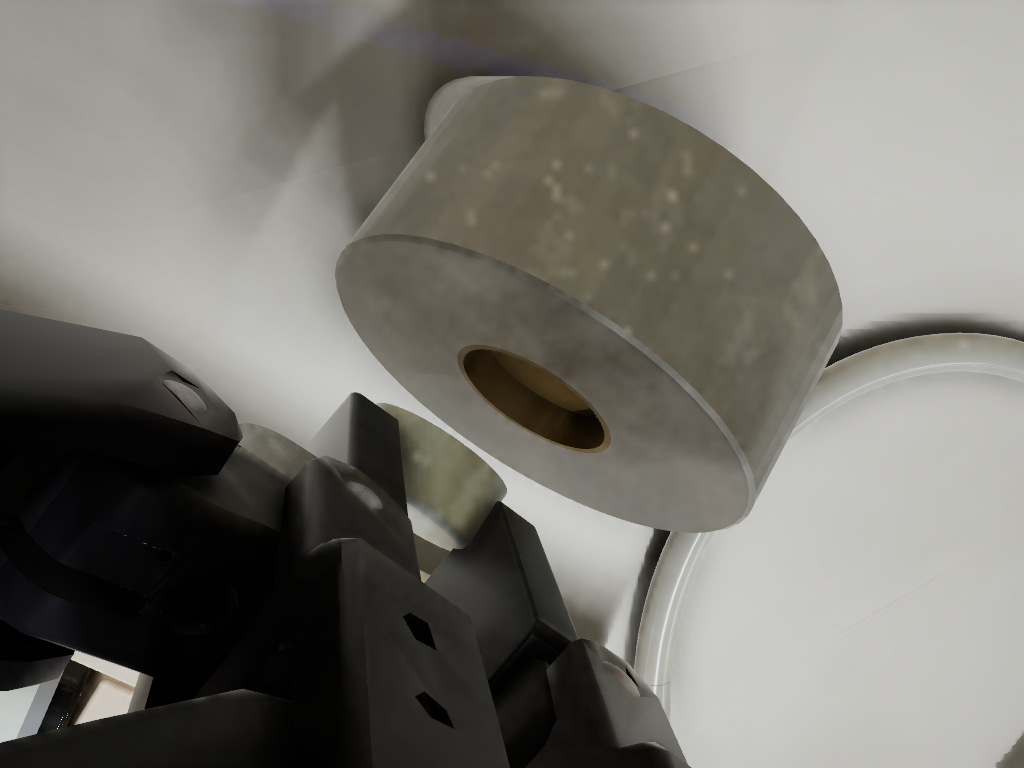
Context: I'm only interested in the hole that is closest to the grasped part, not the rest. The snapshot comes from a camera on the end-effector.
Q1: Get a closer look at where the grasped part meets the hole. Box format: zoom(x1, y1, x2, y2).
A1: zoom(250, 150, 660, 560)
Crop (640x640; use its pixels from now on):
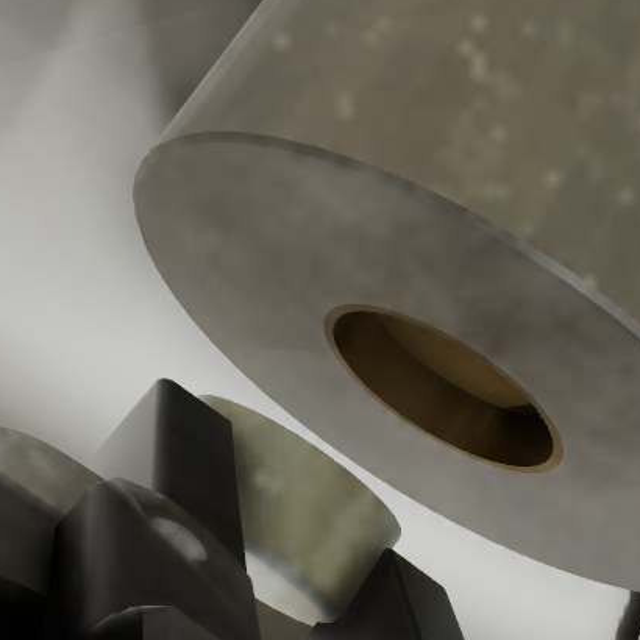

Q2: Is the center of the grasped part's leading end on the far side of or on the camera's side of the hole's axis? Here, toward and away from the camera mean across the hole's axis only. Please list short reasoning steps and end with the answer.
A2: Leading end at [296, 468], hole at [441, 391]
Gap along the axis ≈ 17.4 mm
Pushed straight in, it lands at [397, 313]
Its miss has a component of 41.8 px towards the camera
Scale that way ≈ 3.88 px/mm
Offset = 41.8 / 3.88 = 10.8 mm
Answer: camera's side

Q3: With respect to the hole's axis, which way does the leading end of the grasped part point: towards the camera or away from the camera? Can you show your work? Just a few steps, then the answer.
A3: If it were straight, the grasped part would be seen about 74° from end-on
It's seen about 77° from end-on
Its back end leans 77 - 74 = 3° away from the camera, so its leading end points towards the camera
Answer: towards

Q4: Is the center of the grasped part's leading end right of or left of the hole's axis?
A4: left

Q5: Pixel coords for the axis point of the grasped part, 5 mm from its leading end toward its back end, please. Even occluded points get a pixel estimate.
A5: [265, 515]

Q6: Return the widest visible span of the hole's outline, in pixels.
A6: 254 px

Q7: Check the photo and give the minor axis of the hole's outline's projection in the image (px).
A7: 90 px

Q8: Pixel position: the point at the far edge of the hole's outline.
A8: [416, 425]

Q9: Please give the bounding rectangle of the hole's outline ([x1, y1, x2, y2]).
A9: [333, 311, 552, 466]

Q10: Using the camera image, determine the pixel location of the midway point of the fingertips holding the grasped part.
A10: [229, 575]

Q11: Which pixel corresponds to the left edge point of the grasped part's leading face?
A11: [192, 399]

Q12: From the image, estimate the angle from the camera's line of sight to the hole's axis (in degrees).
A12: 69°

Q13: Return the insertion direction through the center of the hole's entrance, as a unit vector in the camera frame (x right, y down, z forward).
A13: [0.51, -0.79, 0.36]

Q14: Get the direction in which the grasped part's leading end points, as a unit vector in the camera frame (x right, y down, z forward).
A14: [0.53, -0.80, 0.30]

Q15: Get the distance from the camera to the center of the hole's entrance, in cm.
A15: 16.7 cm

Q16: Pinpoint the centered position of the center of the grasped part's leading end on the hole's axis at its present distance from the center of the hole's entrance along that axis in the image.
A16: [348, 539]

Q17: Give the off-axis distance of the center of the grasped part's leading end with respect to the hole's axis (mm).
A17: 13.1 mm
